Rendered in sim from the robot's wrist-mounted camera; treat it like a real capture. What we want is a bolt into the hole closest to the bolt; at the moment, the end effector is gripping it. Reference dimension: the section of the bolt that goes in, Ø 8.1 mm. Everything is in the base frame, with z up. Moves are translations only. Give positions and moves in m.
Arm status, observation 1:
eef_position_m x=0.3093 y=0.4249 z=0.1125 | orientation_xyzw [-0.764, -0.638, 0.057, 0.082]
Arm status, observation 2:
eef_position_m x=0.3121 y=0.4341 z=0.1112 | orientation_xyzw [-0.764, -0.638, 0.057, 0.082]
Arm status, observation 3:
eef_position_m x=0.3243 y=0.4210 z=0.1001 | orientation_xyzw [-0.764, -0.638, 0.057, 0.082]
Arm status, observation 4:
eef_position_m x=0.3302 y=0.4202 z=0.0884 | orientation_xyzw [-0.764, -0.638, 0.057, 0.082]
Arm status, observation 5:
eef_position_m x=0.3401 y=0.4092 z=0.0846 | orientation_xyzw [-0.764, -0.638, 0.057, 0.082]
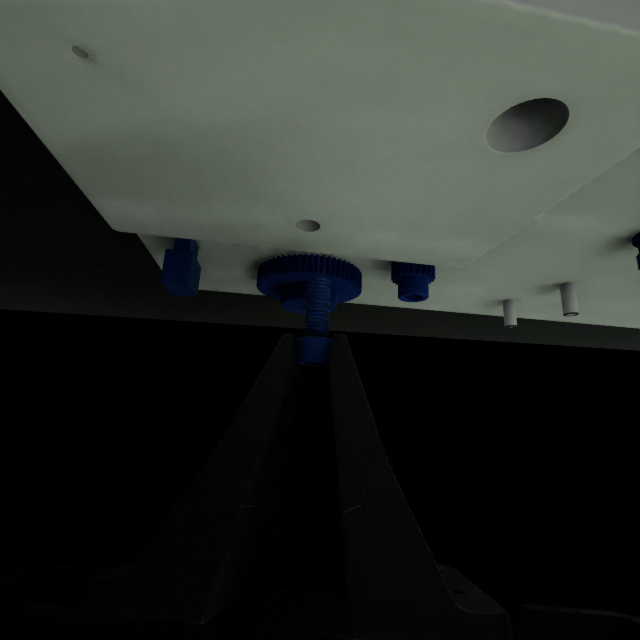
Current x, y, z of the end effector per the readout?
x=0.3401 y=0.4092 z=0.0846
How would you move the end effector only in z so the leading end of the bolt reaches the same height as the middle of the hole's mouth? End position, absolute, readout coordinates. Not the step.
x=0.3401 y=0.4092 z=0.0617
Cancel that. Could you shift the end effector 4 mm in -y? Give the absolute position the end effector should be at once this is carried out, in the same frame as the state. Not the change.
x=0.3401 y=0.4052 z=0.0846
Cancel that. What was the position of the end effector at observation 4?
x=0.3302 y=0.4202 z=0.0884
